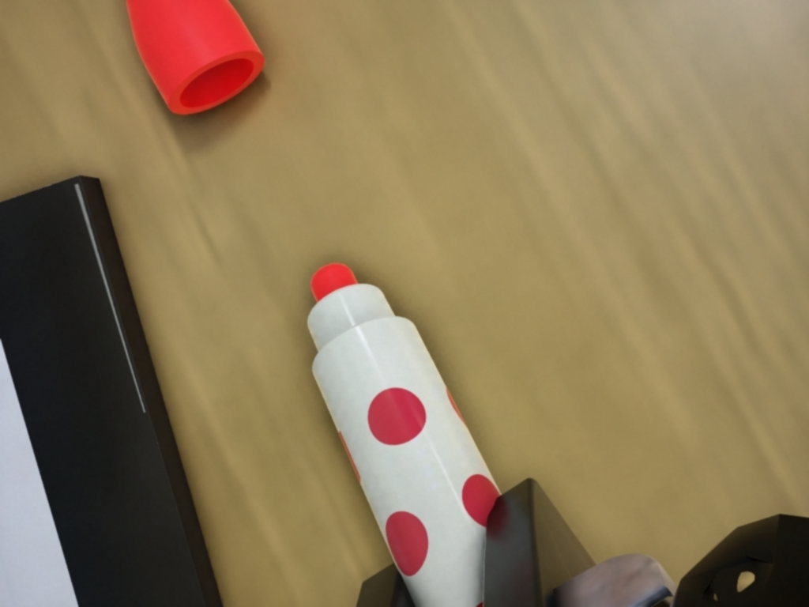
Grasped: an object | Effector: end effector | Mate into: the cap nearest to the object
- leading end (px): (327, 272)
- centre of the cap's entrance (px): (217, 83)
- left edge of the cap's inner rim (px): (180, 104)
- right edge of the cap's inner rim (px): (253, 63)
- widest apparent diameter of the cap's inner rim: 83 px
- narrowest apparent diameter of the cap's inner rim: 32 px
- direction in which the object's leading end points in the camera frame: [-0.40, -0.78, 0.47]
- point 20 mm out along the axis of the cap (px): (278, 188)
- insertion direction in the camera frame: [-0.51, -0.86, 0.07]
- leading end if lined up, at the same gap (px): (327, 272)
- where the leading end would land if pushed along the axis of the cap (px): (217, 82)

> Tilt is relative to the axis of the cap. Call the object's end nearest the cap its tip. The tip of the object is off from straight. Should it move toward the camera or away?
toward

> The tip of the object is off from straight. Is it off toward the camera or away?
away

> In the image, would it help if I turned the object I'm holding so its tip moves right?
No

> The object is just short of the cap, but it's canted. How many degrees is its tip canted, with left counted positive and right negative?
-4°
